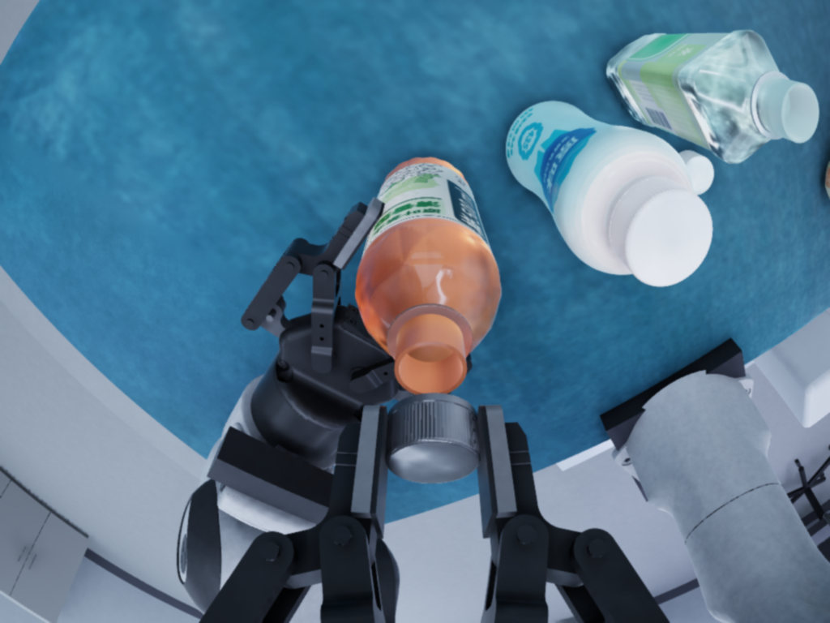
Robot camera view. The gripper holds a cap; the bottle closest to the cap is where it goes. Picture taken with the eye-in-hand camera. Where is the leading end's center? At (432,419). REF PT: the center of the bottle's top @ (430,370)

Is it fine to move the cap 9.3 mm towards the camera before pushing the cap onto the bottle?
No. Tilt the cap's tail end 9 degrees towards the camera, pivoting on its leading end. Then make that move, and push it straight on.

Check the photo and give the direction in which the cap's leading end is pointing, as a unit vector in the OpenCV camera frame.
[0.01, -0.66, 0.75]

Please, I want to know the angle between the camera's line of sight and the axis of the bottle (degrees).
40

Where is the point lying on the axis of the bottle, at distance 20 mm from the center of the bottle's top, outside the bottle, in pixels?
(432,412)

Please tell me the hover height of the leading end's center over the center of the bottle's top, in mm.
14.4

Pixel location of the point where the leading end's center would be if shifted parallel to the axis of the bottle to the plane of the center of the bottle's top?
(431,390)

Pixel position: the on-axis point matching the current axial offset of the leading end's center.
(431,399)

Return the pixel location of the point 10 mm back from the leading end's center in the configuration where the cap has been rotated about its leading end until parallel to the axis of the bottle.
(433,442)

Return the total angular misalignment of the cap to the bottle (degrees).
9
